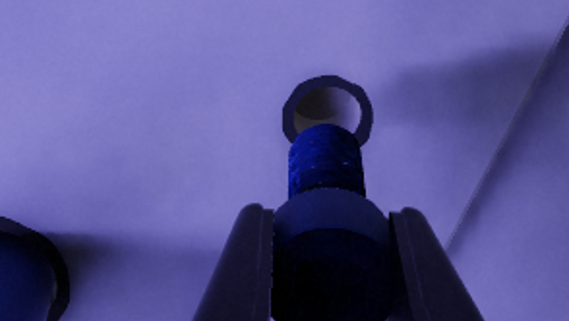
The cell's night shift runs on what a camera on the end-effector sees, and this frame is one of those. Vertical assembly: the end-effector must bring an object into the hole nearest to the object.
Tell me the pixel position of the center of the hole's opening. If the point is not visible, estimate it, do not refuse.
(327, 118)

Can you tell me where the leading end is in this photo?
(325, 154)

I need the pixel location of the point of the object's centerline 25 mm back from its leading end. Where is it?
(326, 271)

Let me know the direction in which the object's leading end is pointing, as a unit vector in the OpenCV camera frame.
[-0.04, -0.45, 0.89]

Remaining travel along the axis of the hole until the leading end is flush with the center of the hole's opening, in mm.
17.0 mm

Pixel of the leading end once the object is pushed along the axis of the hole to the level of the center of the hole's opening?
(309, 95)

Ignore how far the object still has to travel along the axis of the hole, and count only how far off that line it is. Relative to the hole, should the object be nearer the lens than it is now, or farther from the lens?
Farther

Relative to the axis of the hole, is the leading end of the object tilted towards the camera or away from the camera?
Away

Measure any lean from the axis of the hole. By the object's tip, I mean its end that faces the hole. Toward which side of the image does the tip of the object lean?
Right

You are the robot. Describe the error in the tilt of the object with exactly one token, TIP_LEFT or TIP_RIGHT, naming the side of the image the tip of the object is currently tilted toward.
TIP_RIGHT
